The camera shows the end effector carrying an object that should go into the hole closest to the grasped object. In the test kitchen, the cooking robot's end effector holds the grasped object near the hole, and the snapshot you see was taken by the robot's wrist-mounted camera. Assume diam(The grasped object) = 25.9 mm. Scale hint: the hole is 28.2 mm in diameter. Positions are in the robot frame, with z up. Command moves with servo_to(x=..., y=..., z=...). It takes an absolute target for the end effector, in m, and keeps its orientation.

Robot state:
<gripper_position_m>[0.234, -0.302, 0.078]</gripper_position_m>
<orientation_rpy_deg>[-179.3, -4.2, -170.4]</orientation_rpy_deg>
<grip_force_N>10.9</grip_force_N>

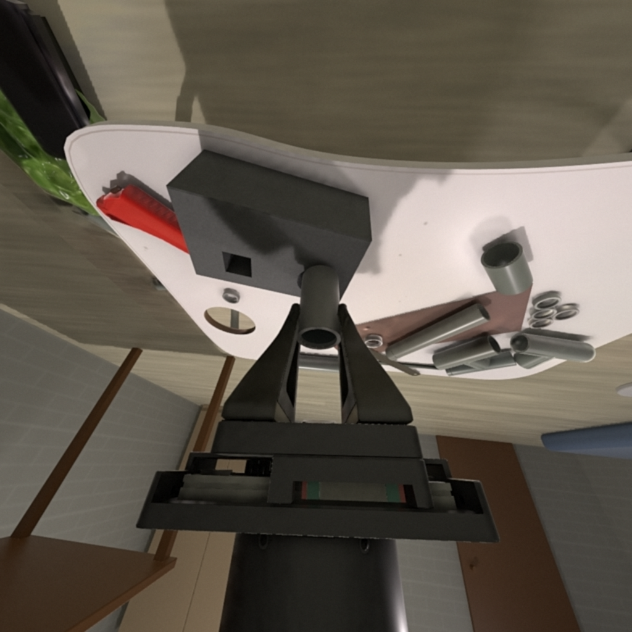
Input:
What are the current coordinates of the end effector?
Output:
[0.234, -0.302, 0.078]

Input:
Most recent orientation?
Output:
[-179.3, -4.2, -170.4]

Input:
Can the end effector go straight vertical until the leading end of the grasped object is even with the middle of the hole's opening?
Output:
servo_to(x=0.234, y=-0.302, z=0.074)

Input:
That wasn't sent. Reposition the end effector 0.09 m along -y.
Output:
servo_to(x=0.234, y=-0.392, z=0.078)
